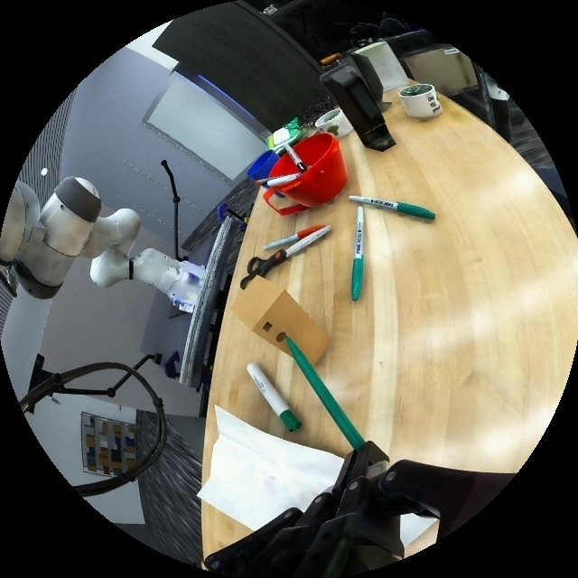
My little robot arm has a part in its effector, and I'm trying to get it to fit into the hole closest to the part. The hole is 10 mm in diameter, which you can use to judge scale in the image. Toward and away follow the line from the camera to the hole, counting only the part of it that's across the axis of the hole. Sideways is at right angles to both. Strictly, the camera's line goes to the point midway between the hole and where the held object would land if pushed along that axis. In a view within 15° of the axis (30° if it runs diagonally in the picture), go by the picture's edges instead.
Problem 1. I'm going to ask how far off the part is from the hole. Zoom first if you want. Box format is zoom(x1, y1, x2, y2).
zoom(250, 290, 350, 390)
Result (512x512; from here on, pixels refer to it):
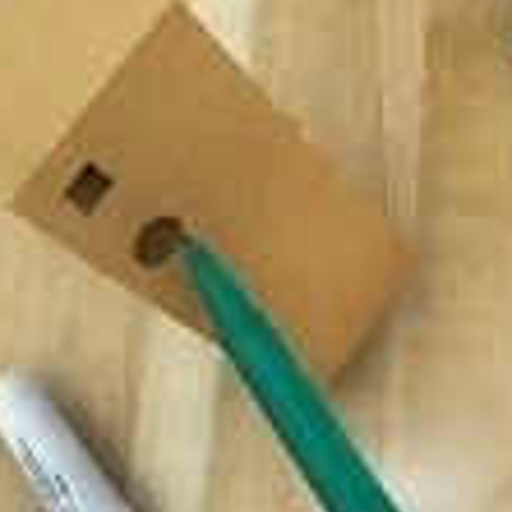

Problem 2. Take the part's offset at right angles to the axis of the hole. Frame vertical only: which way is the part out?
Toward the top

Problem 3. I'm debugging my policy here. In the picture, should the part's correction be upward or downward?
Downward

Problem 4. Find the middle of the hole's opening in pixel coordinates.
x=158, y=241

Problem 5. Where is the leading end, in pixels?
x=183, y=235

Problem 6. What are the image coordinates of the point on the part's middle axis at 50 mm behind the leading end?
x=334, y=469

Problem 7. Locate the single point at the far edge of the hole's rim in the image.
x=174, y=253

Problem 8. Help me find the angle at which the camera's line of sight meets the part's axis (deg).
52°

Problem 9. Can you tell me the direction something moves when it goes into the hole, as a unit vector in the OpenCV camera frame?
[-0.60, -0.30, 0.74]

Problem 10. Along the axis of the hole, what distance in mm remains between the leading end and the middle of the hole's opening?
3 mm

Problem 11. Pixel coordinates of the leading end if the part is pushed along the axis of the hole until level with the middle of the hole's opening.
x=173, y=227

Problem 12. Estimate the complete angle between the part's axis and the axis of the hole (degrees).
16°
